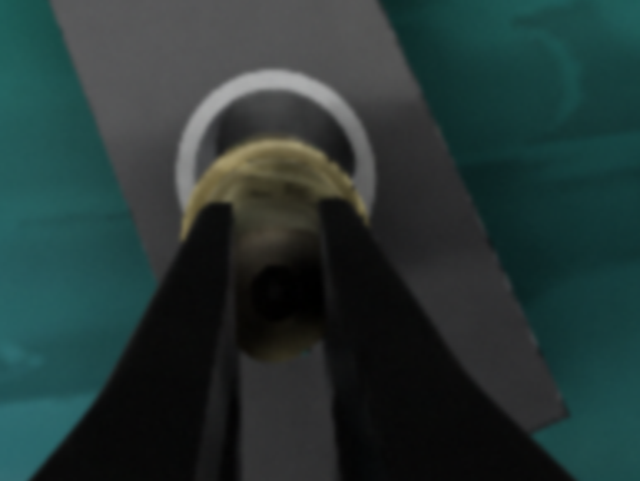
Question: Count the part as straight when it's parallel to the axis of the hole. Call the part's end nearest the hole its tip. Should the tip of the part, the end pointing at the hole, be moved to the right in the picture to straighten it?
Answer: Yes
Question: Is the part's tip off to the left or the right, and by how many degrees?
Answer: The left, 5°
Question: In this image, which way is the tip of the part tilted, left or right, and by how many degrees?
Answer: Left, 5 degrees
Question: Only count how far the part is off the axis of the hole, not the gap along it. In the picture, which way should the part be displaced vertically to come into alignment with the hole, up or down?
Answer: Up
